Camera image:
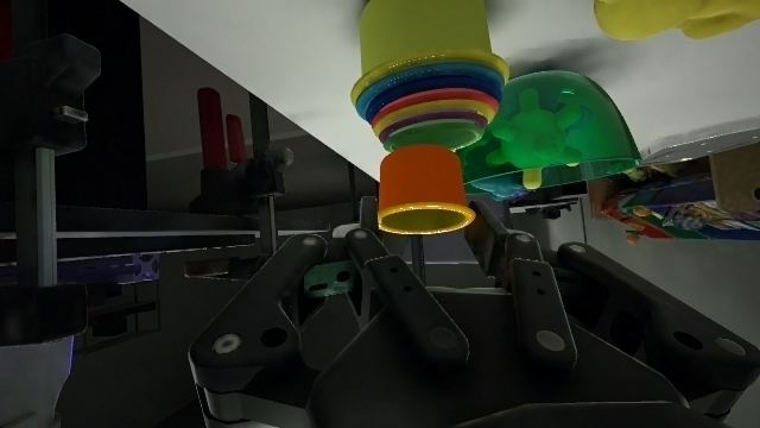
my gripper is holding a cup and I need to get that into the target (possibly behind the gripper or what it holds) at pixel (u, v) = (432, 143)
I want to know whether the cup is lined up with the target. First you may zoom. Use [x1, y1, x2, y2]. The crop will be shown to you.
[300, 50, 500, 250]
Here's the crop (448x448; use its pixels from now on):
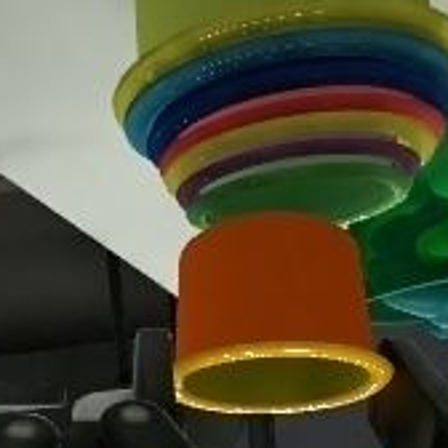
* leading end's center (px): [267, 249]
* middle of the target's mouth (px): [297, 209]
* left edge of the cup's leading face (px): [184, 256]
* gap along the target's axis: 10.8 mm
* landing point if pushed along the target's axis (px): [262, 204]
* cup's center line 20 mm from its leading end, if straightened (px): [275, 333]
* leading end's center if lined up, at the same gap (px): [301, 252]

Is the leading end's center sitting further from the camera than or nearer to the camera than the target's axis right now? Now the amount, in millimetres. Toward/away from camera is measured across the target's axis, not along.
Unclear from this view: somewhere between 16.0 mm nearer and 5.0 mm nearer. A closer look or another angle would help.

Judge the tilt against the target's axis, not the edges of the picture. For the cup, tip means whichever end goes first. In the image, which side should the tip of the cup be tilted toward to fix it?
Left

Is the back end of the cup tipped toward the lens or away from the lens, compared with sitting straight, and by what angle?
Toward the lens, 13.9°
